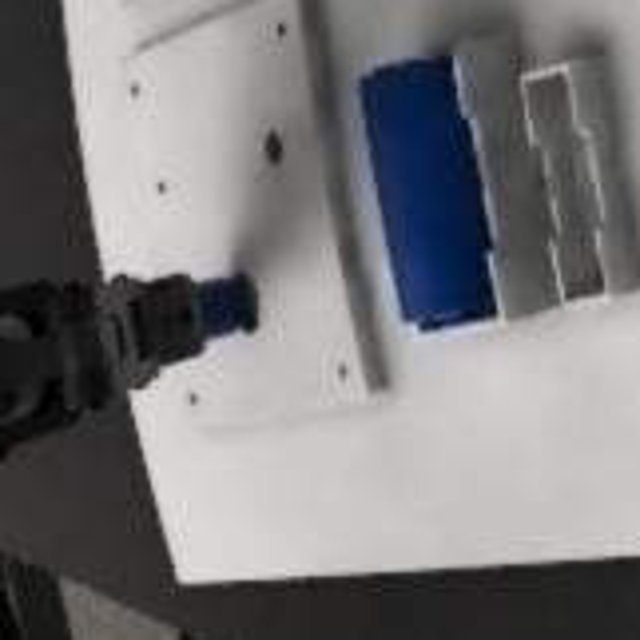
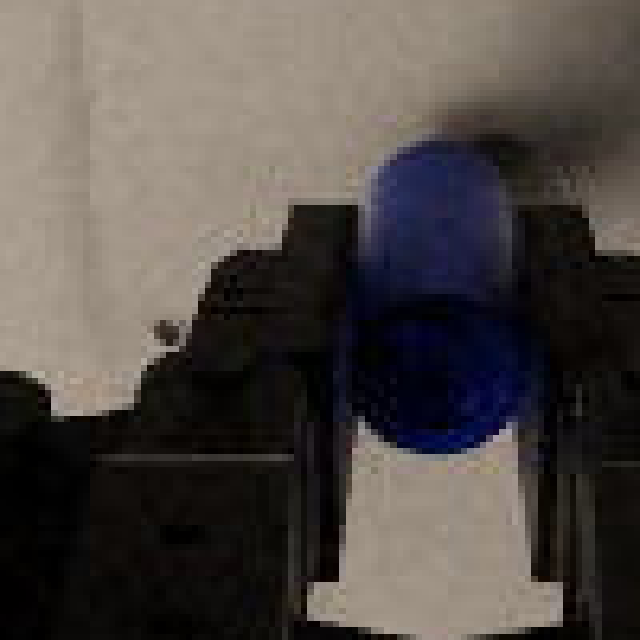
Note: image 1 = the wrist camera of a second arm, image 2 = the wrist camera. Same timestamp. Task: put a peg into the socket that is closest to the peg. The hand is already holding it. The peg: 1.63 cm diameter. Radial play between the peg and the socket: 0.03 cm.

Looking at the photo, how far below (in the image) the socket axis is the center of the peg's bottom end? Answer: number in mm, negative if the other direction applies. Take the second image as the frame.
-0.5
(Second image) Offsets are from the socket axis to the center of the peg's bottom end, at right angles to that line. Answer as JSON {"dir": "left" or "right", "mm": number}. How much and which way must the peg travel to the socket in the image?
{"dir": "right", "mm": 7.2}
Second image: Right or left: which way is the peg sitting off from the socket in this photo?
left
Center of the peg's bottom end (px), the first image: (224, 306)
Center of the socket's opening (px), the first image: (243, 302)
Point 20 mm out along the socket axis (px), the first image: (192, 317)
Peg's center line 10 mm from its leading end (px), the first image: (204, 310)
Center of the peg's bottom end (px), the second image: (438, 204)
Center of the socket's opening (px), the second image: (503, 205)
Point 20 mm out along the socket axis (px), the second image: (460, 269)
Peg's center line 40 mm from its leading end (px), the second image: (436, 340)
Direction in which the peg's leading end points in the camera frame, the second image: [0.00, -0.24, 0.97]
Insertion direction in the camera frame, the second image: [0.26, -0.27, 0.93]
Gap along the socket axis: 2.9 mm
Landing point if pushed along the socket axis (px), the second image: (445, 195)
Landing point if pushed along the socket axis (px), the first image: (232, 304)
